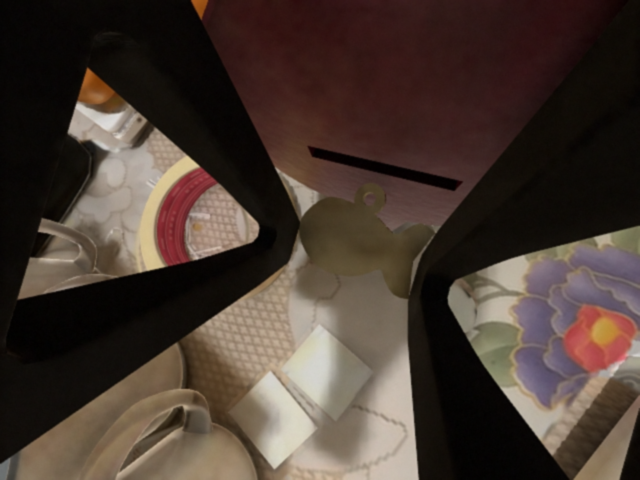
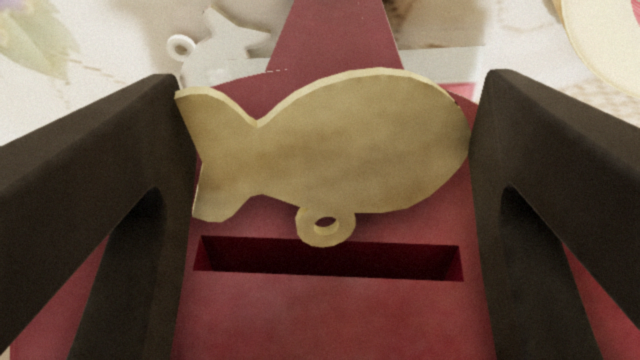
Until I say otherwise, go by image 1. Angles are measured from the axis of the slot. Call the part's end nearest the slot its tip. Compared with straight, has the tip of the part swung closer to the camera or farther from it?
closer
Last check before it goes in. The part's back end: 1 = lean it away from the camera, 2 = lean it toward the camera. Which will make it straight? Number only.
2
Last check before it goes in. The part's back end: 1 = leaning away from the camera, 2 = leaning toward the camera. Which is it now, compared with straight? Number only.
1
